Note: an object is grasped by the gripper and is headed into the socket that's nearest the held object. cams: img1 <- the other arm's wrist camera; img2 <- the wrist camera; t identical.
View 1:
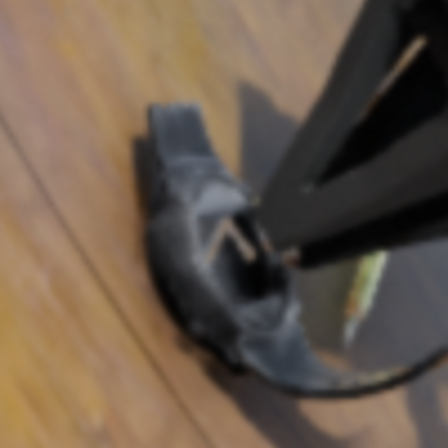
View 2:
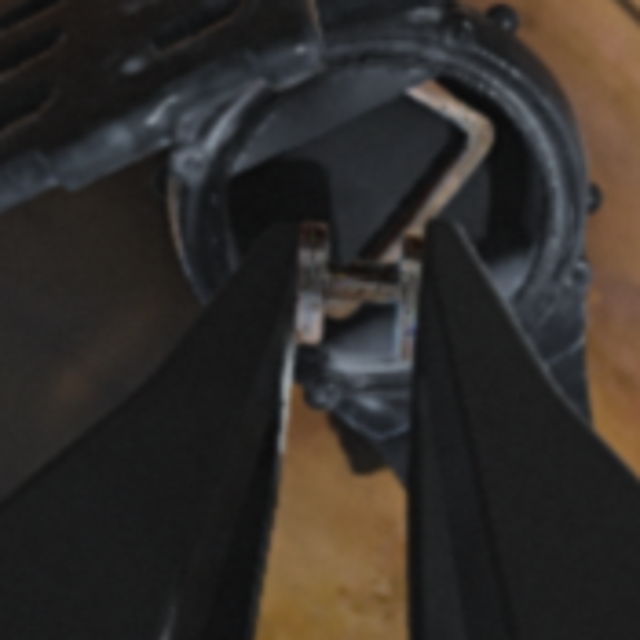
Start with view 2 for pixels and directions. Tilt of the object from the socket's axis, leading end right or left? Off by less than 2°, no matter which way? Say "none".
right
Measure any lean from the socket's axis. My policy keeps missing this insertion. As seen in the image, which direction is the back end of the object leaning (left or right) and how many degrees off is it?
Left, 7 degrees
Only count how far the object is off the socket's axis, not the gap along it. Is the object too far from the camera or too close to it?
Too far from the camera, by 2 mm.
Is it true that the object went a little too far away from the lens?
Yes
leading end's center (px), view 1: (270, 235)
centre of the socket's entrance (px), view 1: (242, 254)
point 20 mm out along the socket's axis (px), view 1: (305, 220)
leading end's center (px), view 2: (362, 281)
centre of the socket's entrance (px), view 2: (386, 222)
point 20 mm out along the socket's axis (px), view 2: (403, 320)
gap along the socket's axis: 7 mm
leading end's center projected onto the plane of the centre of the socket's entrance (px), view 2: (358, 247)
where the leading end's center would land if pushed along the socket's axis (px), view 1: (247, 247)
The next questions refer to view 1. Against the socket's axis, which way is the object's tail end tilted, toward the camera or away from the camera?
away
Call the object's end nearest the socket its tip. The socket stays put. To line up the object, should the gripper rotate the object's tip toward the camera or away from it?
Rotate the tip 8° away from the camera.
